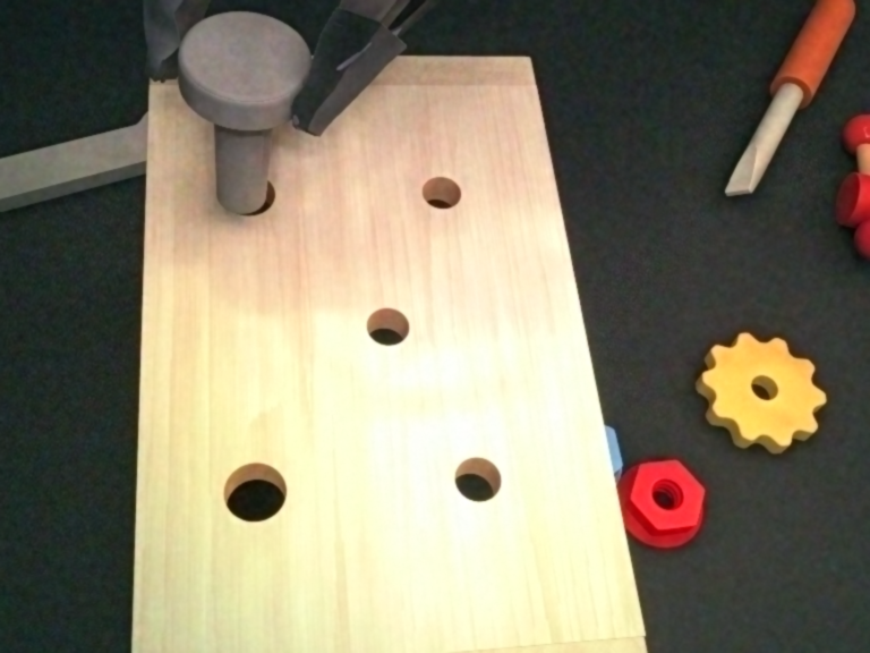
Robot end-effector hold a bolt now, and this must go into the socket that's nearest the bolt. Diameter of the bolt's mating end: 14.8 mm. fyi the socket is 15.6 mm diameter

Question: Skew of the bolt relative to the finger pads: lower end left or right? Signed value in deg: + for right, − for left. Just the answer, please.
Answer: -2

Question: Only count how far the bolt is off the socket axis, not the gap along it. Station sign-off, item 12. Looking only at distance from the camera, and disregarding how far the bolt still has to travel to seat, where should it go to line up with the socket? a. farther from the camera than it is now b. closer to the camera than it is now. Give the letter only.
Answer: a

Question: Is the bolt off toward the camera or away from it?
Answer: toward

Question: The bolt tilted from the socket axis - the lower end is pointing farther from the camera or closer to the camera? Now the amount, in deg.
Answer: 4 degrees closer

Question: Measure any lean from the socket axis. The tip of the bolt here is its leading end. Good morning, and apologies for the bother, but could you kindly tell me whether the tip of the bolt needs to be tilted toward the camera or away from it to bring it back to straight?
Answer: Away
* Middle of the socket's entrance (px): (248, 194)
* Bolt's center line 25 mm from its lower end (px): (243, 136)
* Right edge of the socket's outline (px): (275, 193)
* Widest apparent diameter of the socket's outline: 52 px
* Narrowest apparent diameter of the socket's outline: 42 px
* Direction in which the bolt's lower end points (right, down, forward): [-0.17, 0.55, 0.82]
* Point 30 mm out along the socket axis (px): (245, 129)
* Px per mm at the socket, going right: 3.4
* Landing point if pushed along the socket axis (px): (241, 204)
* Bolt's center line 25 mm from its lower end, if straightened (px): (237, 141)
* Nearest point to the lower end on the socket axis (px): (248, 185)
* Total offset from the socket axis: 4 mm
